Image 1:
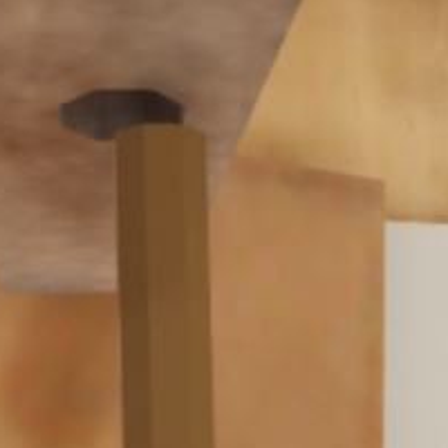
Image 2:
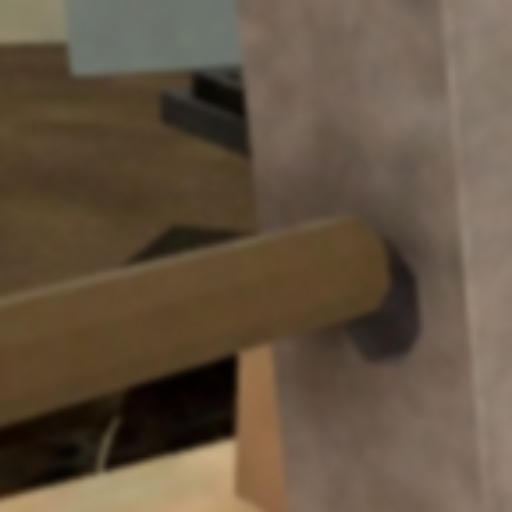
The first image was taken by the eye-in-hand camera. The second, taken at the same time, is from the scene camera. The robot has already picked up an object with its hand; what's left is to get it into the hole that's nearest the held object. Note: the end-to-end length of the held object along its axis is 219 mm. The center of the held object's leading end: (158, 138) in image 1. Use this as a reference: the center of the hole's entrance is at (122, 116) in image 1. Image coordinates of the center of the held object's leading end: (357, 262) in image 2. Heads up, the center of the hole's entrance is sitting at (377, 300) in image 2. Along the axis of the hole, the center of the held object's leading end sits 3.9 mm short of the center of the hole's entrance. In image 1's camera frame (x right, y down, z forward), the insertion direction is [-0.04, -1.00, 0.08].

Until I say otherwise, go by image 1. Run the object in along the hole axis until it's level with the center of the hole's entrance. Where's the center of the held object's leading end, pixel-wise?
(157, 98)
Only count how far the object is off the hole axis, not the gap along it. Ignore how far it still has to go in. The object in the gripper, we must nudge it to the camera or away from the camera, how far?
Away from the camera, 4.1 mm.
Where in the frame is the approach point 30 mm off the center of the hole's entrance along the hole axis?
(132, 417)
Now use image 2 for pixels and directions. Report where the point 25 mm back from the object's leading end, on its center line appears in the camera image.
(86, 337)
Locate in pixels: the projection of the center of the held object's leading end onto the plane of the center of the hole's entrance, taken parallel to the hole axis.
(393, 256)
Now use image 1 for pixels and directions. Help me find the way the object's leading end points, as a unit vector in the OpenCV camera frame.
[-0.03, -1.00, 0.00]
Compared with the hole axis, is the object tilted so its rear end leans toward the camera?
No
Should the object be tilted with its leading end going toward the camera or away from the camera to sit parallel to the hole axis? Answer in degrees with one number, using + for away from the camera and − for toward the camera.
5
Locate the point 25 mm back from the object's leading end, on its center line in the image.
(166, 402)
